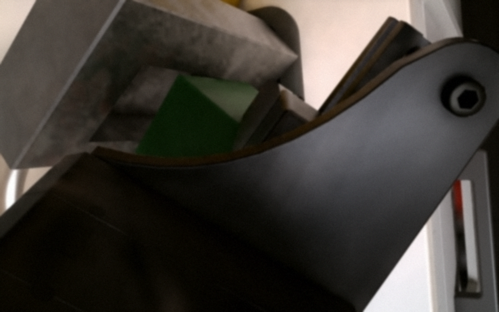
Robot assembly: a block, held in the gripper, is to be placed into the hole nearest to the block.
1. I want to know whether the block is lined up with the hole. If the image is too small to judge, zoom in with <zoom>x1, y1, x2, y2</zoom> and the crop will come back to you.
<zoom>70, 0, 380, 310</zoom>
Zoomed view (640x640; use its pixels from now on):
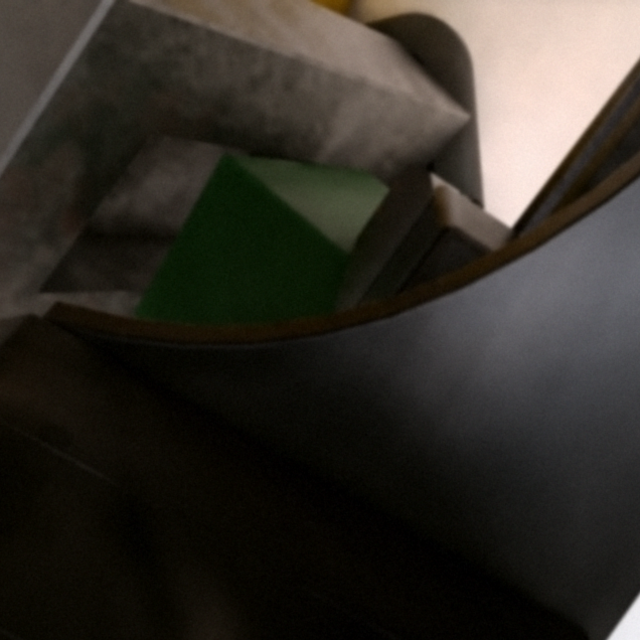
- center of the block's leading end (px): (258, 234)
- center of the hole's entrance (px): (195, 223)
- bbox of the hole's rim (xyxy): [36, 133, 327, 293]
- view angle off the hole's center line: 62°
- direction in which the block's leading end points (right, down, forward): [-0.73, -0.62, 0.30]
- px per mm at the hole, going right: 6.6
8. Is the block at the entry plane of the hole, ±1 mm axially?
no
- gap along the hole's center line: 9.3 mm
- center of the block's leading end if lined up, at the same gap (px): (230, 267)
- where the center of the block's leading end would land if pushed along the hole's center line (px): (222, 189)
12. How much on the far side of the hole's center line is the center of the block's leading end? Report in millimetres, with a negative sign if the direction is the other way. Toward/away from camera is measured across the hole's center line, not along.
-3.0
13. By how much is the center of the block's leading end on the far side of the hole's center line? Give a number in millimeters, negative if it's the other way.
-3.0
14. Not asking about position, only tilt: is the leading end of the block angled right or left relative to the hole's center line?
left
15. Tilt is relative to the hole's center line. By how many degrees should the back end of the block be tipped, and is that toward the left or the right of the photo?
9°, toward the left.
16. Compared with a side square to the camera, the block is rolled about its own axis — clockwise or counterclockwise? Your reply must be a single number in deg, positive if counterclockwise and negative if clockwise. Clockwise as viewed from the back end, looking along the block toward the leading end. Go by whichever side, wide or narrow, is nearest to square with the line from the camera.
21
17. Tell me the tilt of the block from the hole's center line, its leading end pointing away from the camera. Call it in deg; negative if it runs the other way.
1
